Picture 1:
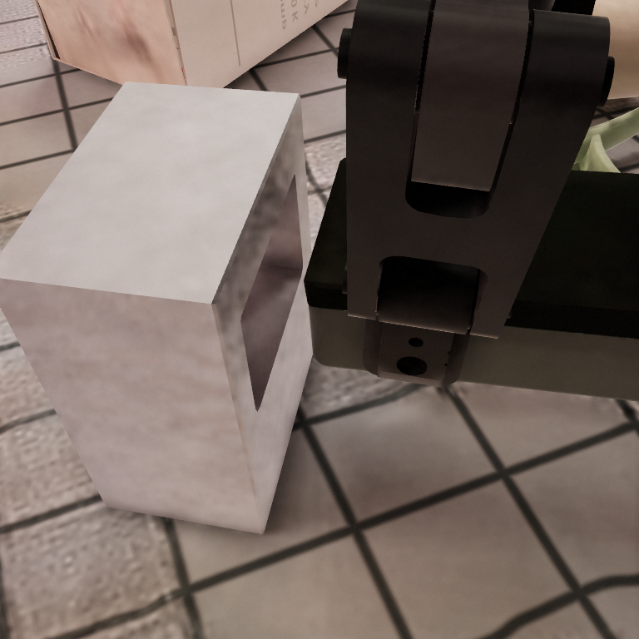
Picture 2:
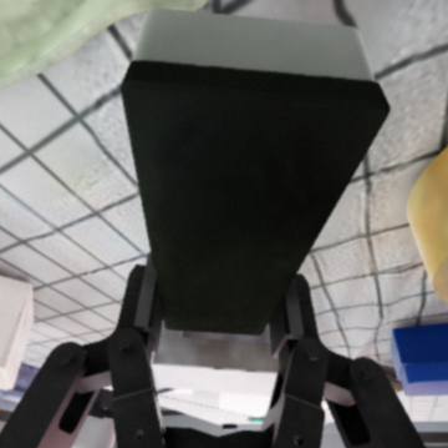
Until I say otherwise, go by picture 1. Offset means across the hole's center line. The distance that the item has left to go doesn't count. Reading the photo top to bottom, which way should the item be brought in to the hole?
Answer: Toward the bottom
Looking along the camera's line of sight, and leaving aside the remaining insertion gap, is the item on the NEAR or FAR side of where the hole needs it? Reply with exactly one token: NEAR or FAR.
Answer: FAR
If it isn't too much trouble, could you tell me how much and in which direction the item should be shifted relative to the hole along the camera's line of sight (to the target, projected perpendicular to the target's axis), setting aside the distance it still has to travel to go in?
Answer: 4 mm toward the camera
